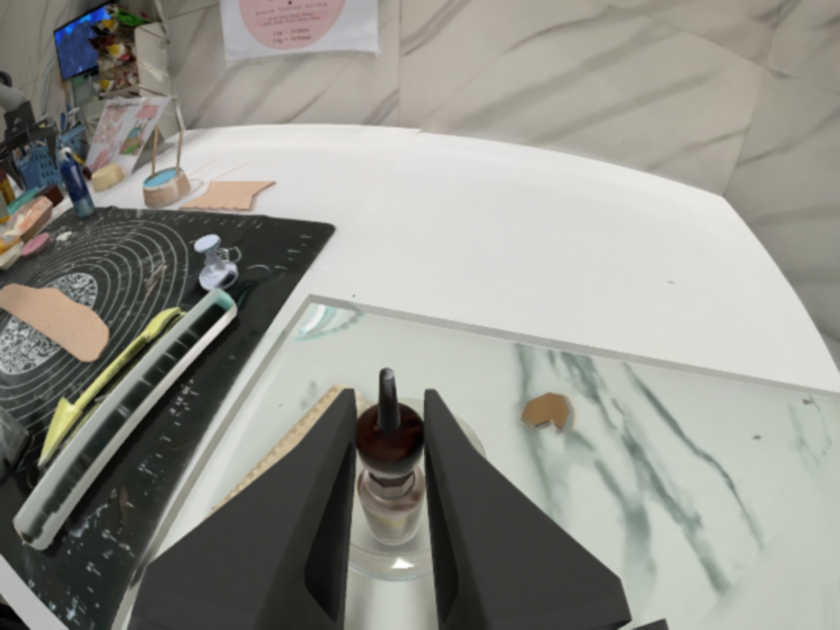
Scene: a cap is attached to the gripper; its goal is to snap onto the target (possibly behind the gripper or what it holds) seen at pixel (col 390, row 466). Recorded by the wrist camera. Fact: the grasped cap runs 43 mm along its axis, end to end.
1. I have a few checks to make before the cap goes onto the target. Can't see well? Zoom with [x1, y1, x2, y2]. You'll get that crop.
[300, 330, 490, 520]
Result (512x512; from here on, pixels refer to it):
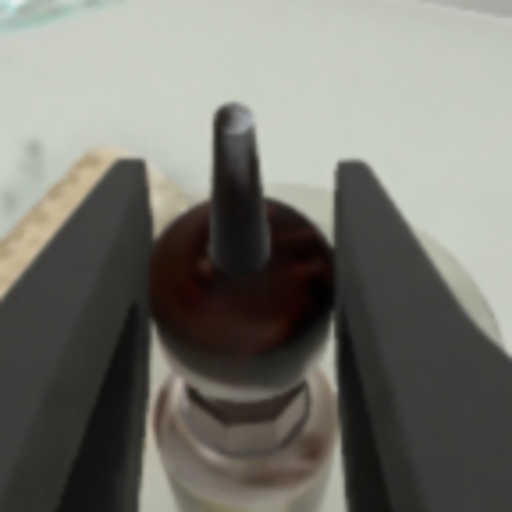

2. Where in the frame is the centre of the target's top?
(244, 370)

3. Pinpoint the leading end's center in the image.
(243, 326)

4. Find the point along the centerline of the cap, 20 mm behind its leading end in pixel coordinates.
(239, 245)

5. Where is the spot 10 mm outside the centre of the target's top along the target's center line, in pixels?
(241, 337)

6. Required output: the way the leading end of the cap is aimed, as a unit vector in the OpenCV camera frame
[-0.04, 0.70, 0.71]

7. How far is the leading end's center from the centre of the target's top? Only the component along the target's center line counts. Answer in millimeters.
9.8 mm

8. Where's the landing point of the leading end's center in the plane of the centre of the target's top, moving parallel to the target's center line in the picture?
(246, 358)

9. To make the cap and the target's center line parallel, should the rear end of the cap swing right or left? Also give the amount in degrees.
0°

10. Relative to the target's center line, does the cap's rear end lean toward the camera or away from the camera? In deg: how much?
1° toward

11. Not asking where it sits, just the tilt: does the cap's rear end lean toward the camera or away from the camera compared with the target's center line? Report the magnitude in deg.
1° toward

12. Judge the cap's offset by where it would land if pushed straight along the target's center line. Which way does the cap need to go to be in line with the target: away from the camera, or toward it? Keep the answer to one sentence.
It needs to go toward the camera.

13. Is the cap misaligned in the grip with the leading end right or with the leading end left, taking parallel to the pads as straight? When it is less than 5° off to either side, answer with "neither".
neither
